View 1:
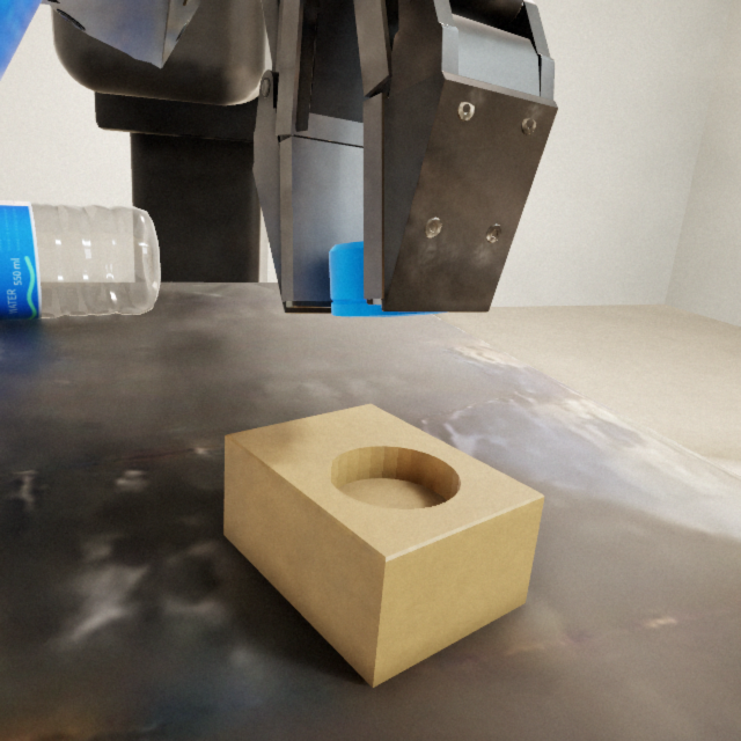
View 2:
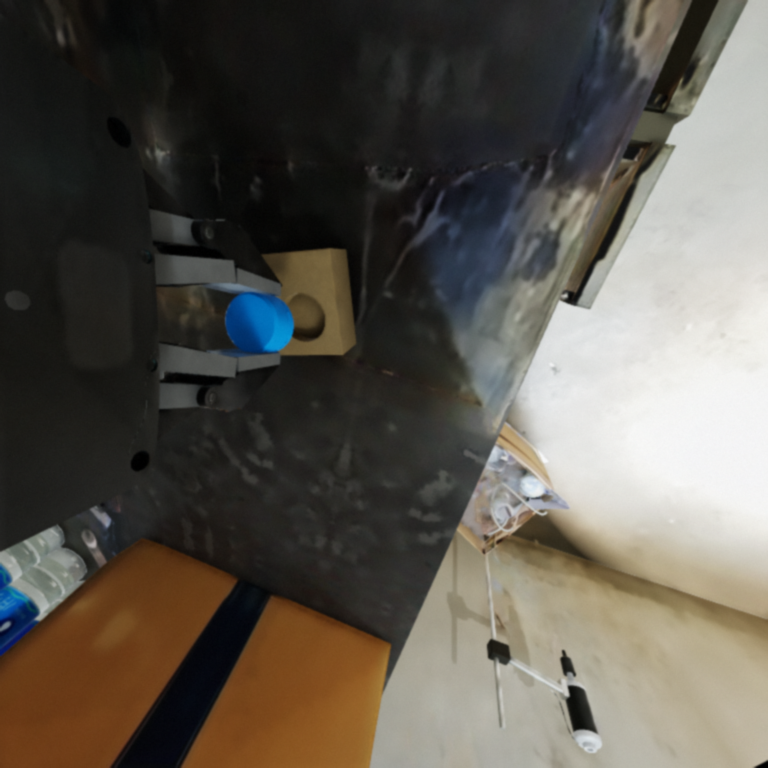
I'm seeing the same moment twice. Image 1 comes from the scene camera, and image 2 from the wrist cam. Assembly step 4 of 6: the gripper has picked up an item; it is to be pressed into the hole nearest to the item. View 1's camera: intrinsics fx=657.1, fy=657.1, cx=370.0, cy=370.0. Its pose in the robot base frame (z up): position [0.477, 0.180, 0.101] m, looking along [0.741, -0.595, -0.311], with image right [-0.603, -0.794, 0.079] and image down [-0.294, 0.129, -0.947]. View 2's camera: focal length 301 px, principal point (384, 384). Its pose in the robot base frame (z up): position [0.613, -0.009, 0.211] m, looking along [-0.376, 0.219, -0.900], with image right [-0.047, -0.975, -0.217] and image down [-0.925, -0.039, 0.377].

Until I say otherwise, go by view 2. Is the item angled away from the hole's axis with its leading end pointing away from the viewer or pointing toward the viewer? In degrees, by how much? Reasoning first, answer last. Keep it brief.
Leading end at (268, 324)
10 mm back along its center line: (256, 323)
If it were straight, that would be at (257, 327)
The difference has a component of 1.1 px toward the viewer
At about 1.67 px/mm, that's 1.1 / 1.67 = 0.7 mm
Its tail end leans asin(0.7 / 10) = 4° that way, so its leading end points away from the viewer
Answer: away, 4 degrees
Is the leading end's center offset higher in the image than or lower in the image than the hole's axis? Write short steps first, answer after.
Leading end at (268, 324), hole at (302, 318)
Gap along the axis ≈ 38.3 mm
Pushed straight in, it lands at (301, 312)
Its miss has a component of 5.7 px toward the top of the picture
Scale that way ≈ 1.62 px/mm
Offset = 5.7 / 1.62 = 3.5 mm
Answer: higher
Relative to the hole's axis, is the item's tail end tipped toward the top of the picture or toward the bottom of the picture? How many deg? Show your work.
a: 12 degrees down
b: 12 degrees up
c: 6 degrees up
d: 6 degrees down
Leading end at (268, 324)
10 mm back along its center line: (256, 323)
If it were straight, that would be at (257, 327)
The difference has a component of 4.5 px toward the top of the picture
At about 2.11 px/mm, that's 4.5 / 2.11 = 2.1 mm
Its tail end leans asin(2.1 / 10) = 12° that way, so its leading end points toward the bottom of the picture
Answer: b
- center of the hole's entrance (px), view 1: (394, 474)
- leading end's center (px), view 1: (399, 313)
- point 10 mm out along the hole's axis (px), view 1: (397, 435)
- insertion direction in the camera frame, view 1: [-0.08, 0.95, 0.31]
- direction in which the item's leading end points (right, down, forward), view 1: [0.06, 0.99, 0.14]
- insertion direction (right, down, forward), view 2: [0.22, -0.38, 0.90]
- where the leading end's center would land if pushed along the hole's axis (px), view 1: (384, 468)
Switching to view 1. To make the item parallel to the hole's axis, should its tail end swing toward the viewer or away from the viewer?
toward
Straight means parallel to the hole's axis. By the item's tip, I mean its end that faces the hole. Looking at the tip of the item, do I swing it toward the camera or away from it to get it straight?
Away
